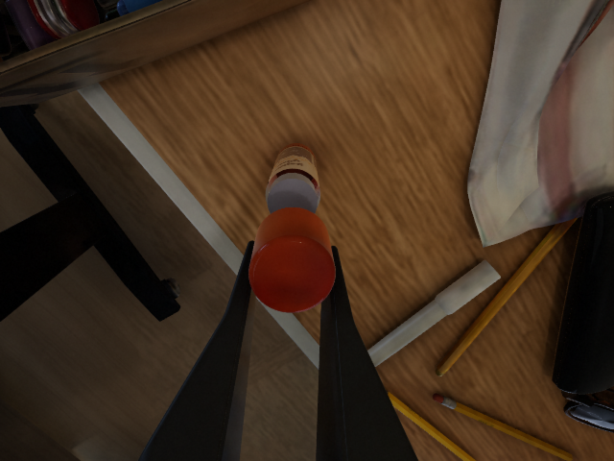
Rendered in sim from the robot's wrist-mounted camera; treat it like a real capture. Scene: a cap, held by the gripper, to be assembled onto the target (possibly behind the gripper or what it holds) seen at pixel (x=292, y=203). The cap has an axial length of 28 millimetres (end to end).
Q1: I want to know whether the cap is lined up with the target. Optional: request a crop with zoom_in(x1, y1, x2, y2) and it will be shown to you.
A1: zoom_in(220, 170, 380, 330)
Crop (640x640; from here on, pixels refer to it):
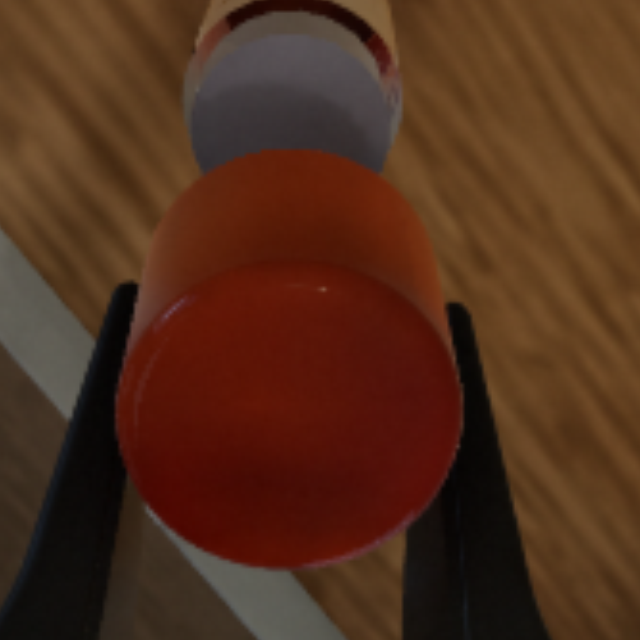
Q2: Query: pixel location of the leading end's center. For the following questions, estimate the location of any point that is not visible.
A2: (290,287)
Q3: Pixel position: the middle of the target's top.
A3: (291,131)
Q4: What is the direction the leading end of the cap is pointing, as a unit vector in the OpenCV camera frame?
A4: [-0.05, -0.37, 0.93]
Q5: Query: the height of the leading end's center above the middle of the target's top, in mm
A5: 31.6 mm
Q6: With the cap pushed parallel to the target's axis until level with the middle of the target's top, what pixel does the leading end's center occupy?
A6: (292,174)
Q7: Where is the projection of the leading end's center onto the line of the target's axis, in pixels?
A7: (288,236)
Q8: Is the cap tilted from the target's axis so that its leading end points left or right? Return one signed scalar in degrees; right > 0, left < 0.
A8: -1
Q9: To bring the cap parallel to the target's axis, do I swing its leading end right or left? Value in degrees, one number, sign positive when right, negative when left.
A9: 1
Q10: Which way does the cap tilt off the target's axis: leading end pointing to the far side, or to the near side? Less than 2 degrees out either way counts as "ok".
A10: ok
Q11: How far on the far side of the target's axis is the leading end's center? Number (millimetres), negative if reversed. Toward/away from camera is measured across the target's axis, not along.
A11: 5.0
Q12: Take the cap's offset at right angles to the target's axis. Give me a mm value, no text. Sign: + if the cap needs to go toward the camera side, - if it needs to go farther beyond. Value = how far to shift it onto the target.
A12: 5.0
